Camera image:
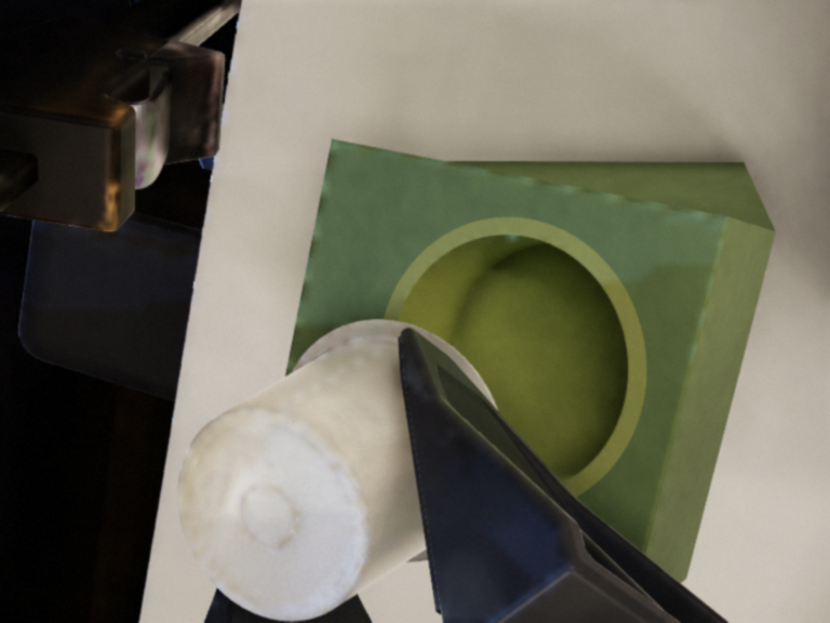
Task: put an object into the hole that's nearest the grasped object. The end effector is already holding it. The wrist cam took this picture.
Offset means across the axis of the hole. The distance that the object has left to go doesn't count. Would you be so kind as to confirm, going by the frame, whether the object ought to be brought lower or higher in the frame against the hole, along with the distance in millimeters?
Higher, 11.5 mm
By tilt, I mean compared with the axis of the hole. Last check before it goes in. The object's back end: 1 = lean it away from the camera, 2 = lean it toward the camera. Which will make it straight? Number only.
1
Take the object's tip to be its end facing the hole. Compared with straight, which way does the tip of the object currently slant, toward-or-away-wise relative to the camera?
Away from the camera
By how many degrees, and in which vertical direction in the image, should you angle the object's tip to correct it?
10° down
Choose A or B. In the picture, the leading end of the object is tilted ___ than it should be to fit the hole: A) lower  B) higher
B
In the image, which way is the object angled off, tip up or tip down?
Tip up
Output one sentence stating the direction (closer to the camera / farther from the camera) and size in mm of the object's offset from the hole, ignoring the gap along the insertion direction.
The object is 24.4 mm farther from the camera.
